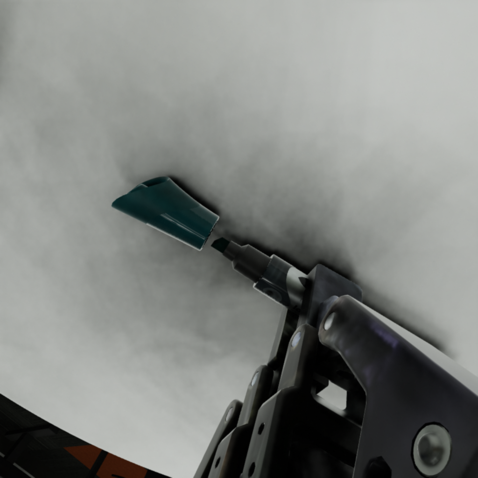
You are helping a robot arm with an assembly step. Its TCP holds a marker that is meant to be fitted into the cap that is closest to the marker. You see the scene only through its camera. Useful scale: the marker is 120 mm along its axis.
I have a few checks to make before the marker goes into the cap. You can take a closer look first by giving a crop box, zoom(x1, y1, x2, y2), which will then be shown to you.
zoom(170, 170, 290, 290)
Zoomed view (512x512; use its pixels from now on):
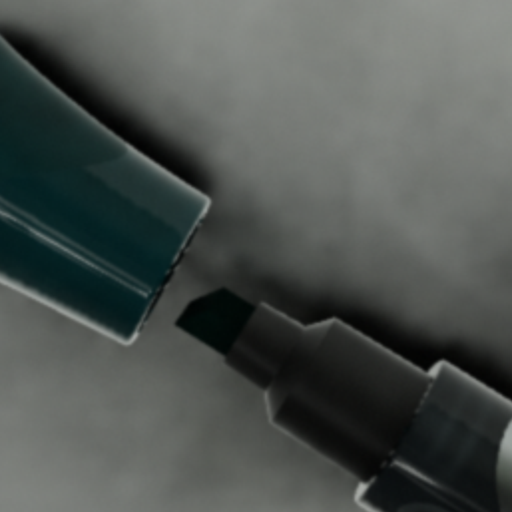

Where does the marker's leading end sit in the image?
(186, 304)

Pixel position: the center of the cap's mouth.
(170, 273)

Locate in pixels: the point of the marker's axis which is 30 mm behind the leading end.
(444, 464)

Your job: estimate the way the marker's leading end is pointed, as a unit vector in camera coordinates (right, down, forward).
[-0.85, -0.53, 0.01]

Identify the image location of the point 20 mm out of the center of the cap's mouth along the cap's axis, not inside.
(350, 373)

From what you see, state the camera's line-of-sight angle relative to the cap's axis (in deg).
88°

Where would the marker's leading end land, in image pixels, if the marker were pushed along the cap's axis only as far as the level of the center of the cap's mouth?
(161, 290)

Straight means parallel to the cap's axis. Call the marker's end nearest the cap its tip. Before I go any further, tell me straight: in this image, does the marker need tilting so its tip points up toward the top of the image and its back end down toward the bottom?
No

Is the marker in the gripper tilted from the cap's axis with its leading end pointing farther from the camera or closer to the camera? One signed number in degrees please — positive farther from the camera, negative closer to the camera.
+3

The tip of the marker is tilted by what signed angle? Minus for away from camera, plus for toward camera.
-3°

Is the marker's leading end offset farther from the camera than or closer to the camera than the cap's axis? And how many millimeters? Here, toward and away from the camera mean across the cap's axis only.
Hard to tell from this view: probably between 9.0 mm closer and 15.0 mm farther. A closer look or another angle would help.

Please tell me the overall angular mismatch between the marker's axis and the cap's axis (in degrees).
4°
